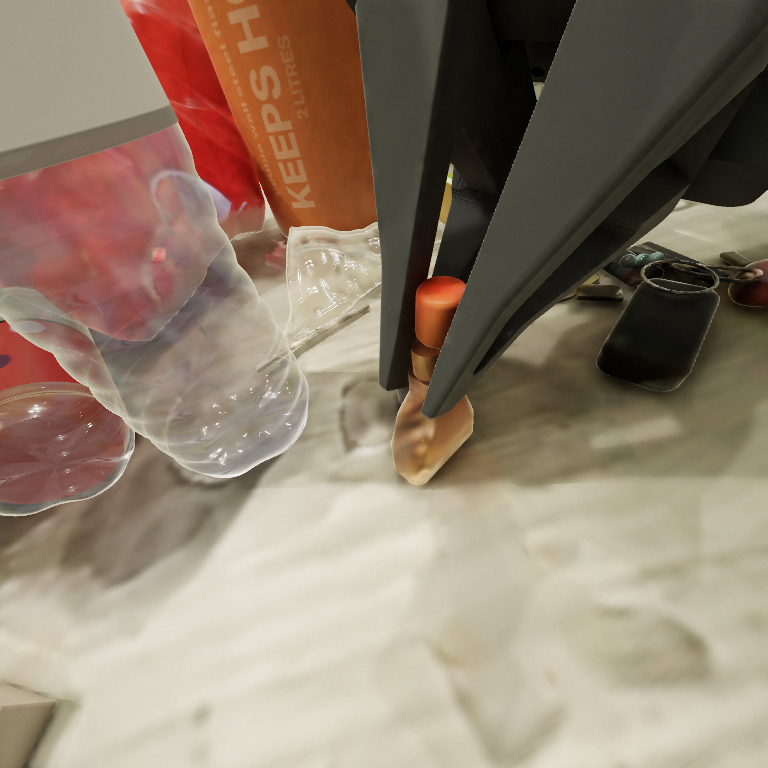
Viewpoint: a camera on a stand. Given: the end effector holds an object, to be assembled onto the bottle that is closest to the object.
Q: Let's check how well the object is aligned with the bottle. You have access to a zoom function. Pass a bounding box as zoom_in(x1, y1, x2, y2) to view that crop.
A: zoom_in(380, 260, 480, 360)
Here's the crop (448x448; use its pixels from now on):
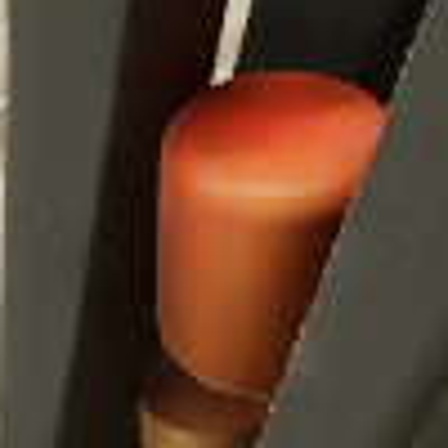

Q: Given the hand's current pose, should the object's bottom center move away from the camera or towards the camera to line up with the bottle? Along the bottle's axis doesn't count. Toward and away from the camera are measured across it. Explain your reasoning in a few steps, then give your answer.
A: Bottom at [266, 328], bottle at [215, 379]
Gap along the axis ≈ 3.0 mm
Pushed straight on, it lands at [267, 367]
Its miss has a component of 9.0 px away from the camera
Scale that way ≈ 11.29 px/mm
Offset = 9.0 / 11.29 = 0.8 mm
So: Towards

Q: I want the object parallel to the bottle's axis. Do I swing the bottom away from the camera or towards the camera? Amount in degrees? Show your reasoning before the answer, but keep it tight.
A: Bottom at [266, 328]
10 mm back along its center line: [277, 185]
If it were straight, that would be at [263, 178]
The difference has a component of 7.1 px towards the camera
At about 11.1 px/mm, that's 7.1 / 11.1 = 0.6 mm
Its top leans asin(0.6 / 10) = 3° that way, so its bottom points away from the camera
So: 3° towards

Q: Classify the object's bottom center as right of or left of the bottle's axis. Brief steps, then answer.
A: Bottom at [266, 328], bottle at [215, 379]
Gap along the axis ≈ 3.0 mm
Pushed straight on, it lands at [267, 367]
Its miss has a component of 52.3 px right
Scale that way ≈ 17.21 px/mm
Offset = 52.3 / 17.21 = 3.0 mm
So: Right
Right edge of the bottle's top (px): [296, 374]
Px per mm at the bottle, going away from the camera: 11.3
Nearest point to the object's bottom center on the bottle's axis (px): [213, 340]
